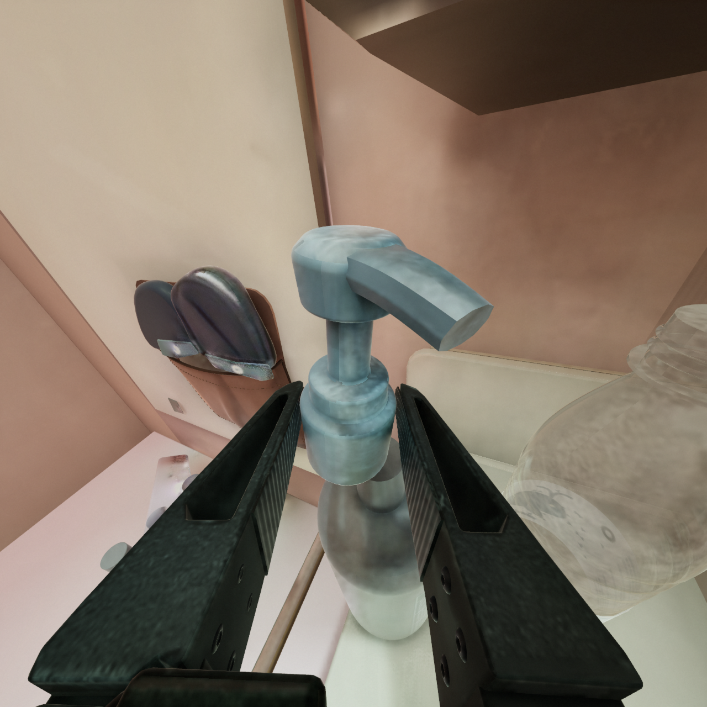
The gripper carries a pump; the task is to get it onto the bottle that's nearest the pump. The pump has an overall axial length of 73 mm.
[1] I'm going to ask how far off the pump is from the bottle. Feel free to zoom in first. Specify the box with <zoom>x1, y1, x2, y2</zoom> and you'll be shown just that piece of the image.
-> <zoom>160, 200, 580, 620</zoom>
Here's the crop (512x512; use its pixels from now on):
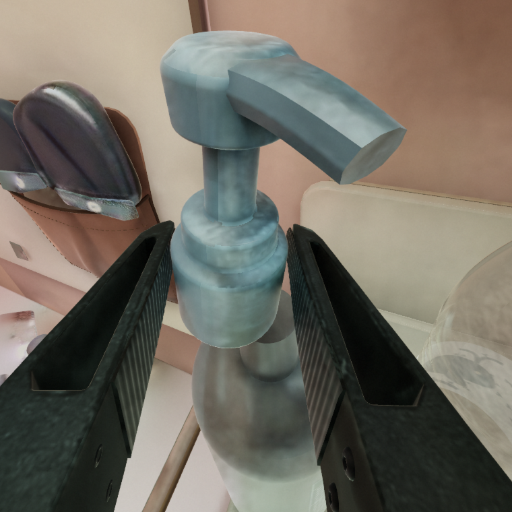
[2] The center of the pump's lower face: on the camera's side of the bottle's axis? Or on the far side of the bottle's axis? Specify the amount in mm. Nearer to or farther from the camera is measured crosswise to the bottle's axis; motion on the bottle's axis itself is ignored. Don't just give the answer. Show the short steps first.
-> Lower end at (228, 299), bottle at (266, 312)
Gap along the axis ≈ 23.5 mm
Pushed straight on, it lands at (236, 341)
Its miss has a component of 25.4 px towards the camera
Scale that way ≈ 2.63 px/mm
Offset = 25.4 / 2.63 = 9.7 mm
Answer: 9.7 mm to the camera's side
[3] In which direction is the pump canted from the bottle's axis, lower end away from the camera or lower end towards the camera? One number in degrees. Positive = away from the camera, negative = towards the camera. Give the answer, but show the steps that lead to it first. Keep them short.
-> If it were straight, the pump would be seen about 36° from end-on
It's seen about 33° from end-on
Its top leans 36 - 33 = 3° towards the camera, so its lower end points away from the camera
Answer: 3
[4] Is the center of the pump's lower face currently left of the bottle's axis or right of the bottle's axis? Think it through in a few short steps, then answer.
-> Lower end at (228, 299), bottle at (266, 312)
Gap along the axis ≈ 23.5 mm
Pushed straight on, it lands at (236, 341)
Its miss has a component of 33.3 px left
Scale that way ≈ 2.79 px/mm
Offset = 33.3 / 2.79 = 11.9 mm
Answer: left
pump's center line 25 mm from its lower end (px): (229, 241)
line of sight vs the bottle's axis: 33 degrees
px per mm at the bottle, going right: 2.7
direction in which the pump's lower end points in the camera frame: [-0.02, 0.80, 0.59]
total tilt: 7 degrees
